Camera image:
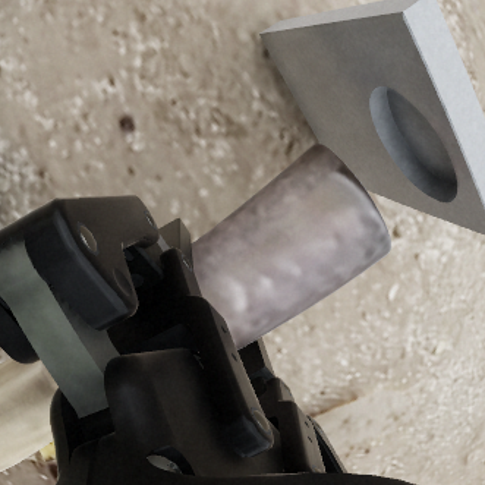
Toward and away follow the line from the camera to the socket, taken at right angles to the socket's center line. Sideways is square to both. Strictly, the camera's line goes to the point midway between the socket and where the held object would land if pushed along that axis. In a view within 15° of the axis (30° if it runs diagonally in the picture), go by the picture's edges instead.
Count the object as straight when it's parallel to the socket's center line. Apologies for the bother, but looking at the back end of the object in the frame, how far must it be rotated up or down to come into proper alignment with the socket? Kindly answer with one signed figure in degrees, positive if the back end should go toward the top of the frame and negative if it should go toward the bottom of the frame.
-1.5°
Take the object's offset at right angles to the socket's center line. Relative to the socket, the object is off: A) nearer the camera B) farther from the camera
B
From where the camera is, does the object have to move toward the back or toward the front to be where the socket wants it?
front
